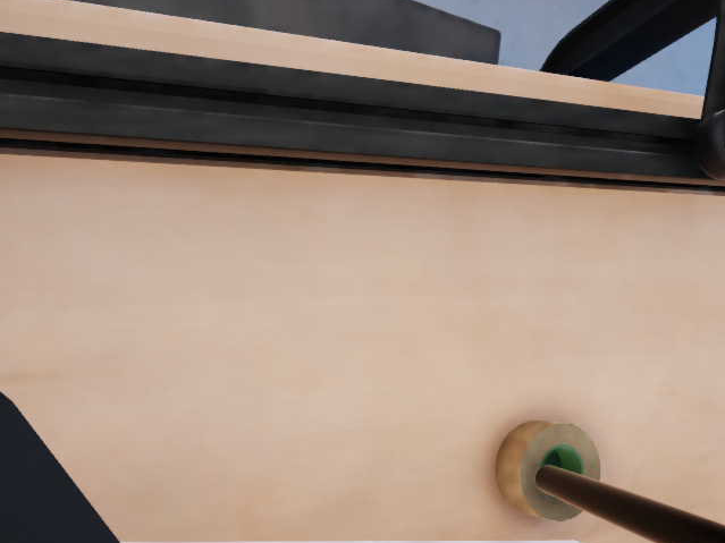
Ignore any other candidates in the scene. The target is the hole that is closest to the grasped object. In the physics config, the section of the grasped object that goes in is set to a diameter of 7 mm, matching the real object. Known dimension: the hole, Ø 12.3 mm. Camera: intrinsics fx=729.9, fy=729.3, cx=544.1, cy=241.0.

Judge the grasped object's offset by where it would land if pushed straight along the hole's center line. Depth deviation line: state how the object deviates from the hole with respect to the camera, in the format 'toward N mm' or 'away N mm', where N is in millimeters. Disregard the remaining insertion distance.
toward 6.0 mm
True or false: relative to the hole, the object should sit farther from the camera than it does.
True
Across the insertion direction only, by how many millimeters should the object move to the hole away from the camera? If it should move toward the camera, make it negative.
+6.0 mm
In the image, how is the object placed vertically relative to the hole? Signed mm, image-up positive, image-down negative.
-2.2 mm
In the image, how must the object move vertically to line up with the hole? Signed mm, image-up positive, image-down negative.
+2.2 mm
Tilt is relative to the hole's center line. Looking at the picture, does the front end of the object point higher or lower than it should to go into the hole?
higher
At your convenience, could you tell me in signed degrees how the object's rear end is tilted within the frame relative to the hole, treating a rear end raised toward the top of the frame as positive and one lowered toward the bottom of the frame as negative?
-5°
